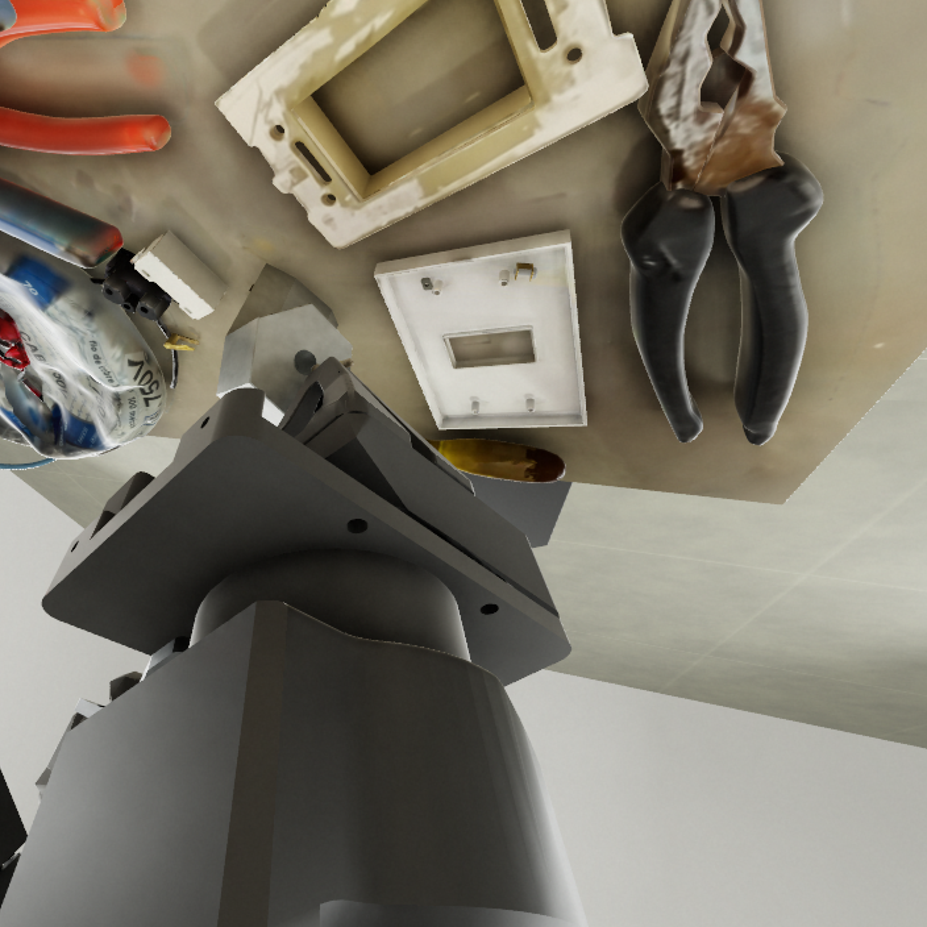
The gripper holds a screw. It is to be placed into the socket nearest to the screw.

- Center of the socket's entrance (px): (305, 362)
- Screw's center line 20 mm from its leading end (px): (344, 364)
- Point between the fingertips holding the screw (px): (326, 371)
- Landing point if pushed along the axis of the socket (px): (314, 373)
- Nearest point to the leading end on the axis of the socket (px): (307, 361)
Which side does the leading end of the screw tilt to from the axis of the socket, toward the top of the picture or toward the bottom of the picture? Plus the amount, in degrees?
Up, 1°
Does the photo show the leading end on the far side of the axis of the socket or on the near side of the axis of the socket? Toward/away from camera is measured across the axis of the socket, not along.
Far side
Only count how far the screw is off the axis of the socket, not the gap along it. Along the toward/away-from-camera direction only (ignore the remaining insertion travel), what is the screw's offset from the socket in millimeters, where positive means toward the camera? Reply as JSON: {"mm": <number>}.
{"mm": -2.3}
